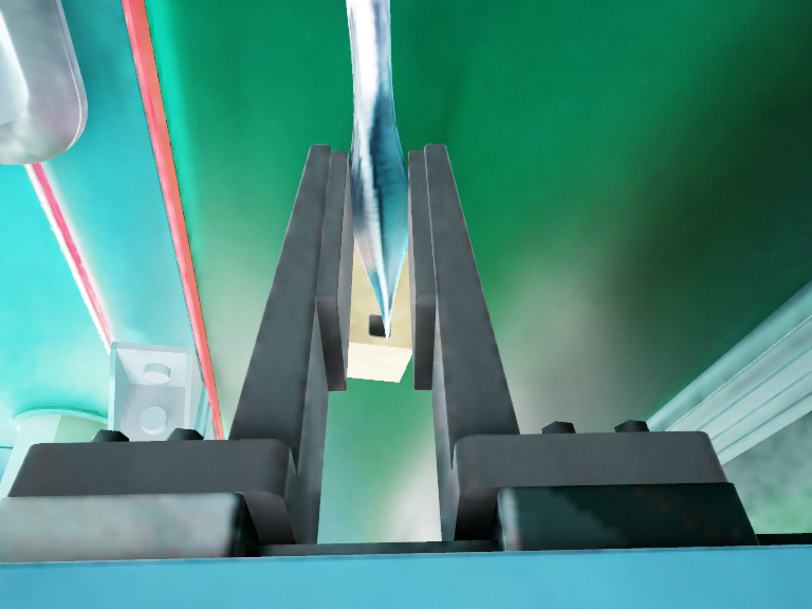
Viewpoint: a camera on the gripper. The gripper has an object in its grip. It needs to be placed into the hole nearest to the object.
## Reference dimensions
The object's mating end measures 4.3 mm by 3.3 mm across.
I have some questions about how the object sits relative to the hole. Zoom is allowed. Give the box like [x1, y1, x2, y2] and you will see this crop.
[320, 240, 480, 400]
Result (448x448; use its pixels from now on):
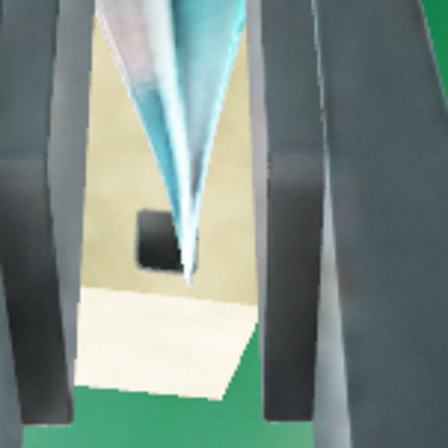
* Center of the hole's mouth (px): (166, 241)
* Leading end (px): (187, 272)
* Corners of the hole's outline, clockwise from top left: (139, 210), (195, 217), (194, 273), (137, 267)
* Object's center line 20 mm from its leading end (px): (180, 159)
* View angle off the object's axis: 31°

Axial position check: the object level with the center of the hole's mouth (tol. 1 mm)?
No
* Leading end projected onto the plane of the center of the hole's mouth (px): (172, 310)
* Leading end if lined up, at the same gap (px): (180, 202)

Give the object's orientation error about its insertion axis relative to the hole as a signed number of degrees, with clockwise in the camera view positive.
-11°

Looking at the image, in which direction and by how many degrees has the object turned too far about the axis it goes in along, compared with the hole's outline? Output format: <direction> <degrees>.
counterclockwise 11

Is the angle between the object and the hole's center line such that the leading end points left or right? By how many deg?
12° right

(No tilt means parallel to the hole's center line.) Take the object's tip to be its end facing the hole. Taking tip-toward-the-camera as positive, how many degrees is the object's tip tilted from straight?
-4 degrees

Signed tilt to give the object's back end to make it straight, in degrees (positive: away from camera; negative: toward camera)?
+4°

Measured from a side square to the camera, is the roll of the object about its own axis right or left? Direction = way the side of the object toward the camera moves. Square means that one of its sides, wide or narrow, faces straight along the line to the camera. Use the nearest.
Right

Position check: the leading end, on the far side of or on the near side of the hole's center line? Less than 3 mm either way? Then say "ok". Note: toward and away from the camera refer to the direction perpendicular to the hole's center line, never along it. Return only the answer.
Near side

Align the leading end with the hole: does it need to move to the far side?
Yes
